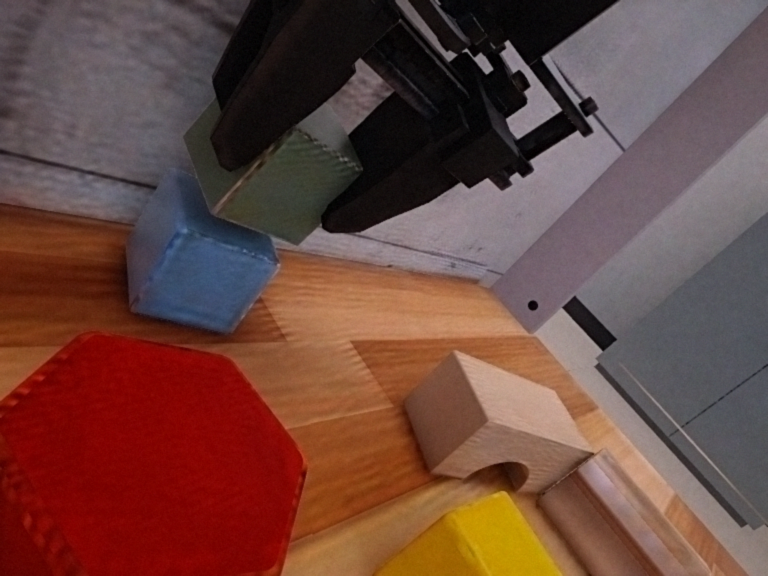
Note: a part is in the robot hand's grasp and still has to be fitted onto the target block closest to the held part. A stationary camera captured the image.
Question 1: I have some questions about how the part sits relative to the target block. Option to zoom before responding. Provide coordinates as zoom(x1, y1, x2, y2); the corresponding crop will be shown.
zoom(150, 30, 450, 330)
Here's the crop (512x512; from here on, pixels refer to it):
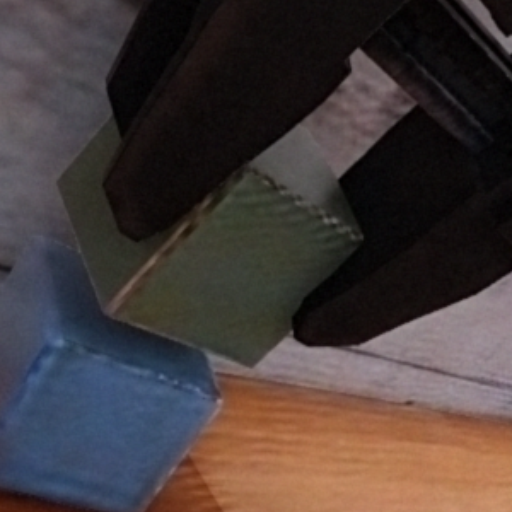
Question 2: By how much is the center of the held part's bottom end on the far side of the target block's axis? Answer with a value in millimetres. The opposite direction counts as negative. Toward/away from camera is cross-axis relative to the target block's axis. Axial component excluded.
0.2
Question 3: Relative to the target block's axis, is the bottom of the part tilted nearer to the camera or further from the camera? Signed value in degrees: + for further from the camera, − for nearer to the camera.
1
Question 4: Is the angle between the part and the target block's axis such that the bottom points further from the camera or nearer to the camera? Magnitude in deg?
Further, 1°
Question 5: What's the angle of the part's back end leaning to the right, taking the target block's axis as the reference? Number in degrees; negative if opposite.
8
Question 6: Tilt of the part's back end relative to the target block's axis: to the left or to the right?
Right
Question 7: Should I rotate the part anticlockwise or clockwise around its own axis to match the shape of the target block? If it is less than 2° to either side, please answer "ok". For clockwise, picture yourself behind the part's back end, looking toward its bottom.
Clockwise
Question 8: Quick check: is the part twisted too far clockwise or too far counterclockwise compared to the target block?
counterclockwise
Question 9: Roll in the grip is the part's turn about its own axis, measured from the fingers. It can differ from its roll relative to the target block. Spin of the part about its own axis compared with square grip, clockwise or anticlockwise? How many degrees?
Anticlockwise, 12°
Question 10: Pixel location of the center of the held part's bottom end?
(155, 279)
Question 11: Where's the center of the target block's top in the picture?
(131, 315)
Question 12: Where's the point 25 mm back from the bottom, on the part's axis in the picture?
(261, 166)
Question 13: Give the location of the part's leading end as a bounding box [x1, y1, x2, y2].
[51, 178, 252, 372]
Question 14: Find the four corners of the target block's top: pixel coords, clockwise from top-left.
(33, 229), (191, 297), (229, 402), (52, 339)
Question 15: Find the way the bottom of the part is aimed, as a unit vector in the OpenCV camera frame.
[-0.72, 0.60, 0.35]
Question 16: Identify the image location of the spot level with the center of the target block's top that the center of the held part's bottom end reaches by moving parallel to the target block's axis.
(131, 315)
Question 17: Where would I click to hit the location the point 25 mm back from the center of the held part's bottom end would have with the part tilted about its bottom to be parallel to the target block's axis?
(242, 148)
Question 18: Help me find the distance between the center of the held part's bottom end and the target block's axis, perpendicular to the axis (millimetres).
0.2 mm
